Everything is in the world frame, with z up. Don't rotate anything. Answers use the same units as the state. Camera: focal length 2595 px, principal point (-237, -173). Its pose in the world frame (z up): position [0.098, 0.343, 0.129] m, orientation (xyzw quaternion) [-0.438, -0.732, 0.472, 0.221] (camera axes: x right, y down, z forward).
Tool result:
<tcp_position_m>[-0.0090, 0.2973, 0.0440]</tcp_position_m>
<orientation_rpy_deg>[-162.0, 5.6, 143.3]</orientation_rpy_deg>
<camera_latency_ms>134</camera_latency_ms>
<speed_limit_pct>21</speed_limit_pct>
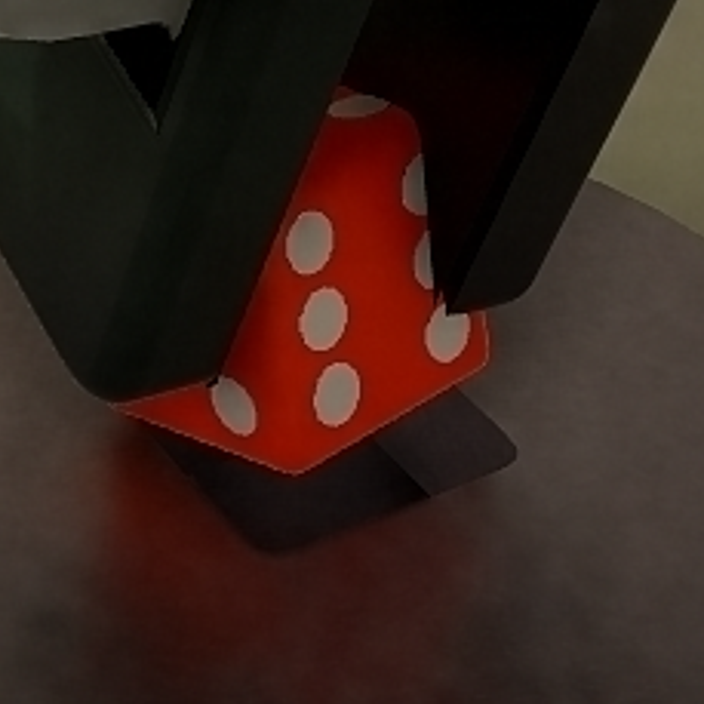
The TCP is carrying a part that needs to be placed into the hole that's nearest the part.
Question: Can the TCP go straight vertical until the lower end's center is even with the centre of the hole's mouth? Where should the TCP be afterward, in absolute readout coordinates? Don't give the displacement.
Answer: [-0.0090, 0.2973, 0.0417]
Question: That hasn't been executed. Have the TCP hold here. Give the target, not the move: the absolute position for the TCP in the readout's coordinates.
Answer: [-0.0090, 0.2973, 0.0440]
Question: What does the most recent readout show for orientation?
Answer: [-162.0, 5.6, 143.3]
